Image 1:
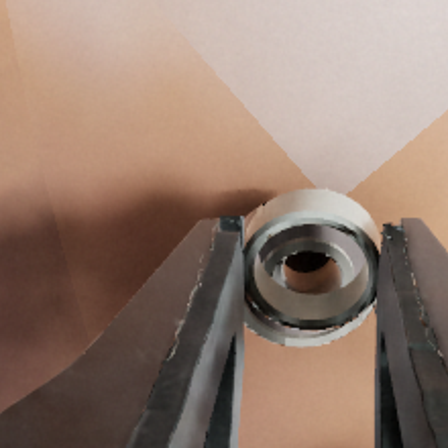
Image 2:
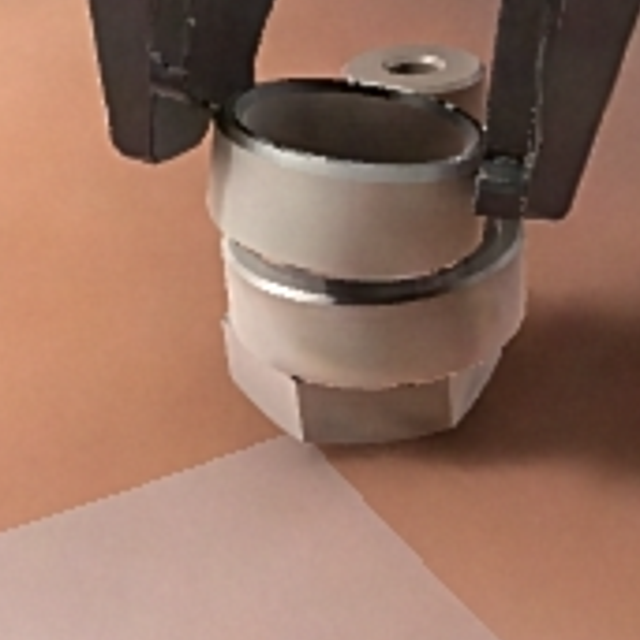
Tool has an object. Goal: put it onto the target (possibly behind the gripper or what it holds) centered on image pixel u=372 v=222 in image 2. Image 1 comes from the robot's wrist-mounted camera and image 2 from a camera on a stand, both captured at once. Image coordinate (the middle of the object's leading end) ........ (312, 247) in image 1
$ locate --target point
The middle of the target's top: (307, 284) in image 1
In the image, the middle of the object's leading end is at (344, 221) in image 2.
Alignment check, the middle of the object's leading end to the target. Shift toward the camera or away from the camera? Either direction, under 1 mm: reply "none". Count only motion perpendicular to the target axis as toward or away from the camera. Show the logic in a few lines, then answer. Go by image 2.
Image 2: leading end at (344, 221), target at (372, 222)
Image 1: leading end at (312, 247), target at (307, 284)
Let g be the gap along the axis, d the offset away from image 2's camera, and s the offset to the right in image 2
s ≈ -1.8 mm
In image 2 it looks 0.2 mm out along the axis: 0.9 g + 0.43 d + 0.01 s = 0.2
In image 1 it looks -4.5 mm out along the axis: 0.51 g + 0.86 d - 0.02 s = -4.5
Solving: g = 3.9 mm, d = -7.6 mm
=> away

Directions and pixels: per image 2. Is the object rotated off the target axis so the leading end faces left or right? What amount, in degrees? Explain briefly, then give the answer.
Leading end at (344, 221)
10 mm back along its center line: (362, 72)
If it were straight, that would be at (332, 73)
The difference has a component of 29.6 px right
At about 16.41 px/mm, that's 29.6 / 16.41 = 1.8 mm
Its tail end leans asin(1.8 / 10) = 10° that way, so its leading end points left
=> left, 10°

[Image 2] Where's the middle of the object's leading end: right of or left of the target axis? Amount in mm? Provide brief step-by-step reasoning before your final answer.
Leading end at (344, 221), target at (372, 222)
Gap along the axis ≈ 3.8 mm
Pushed straight on, it lands at (349, 273)
Its miss has a component of 27.1 px left
Scale that way ≈ 14.68 px/mm
Offset = 27.1 / 14.68 = 1.8 mm
=> left, 1.8 mm
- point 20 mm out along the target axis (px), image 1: (330, 367)
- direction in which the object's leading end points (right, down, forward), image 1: [0.03, -0.33, 0.94]
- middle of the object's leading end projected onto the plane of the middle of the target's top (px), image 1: (308, 234)

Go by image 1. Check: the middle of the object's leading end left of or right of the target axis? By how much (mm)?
right, 2.1 mm

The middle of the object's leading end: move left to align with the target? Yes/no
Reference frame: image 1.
yes
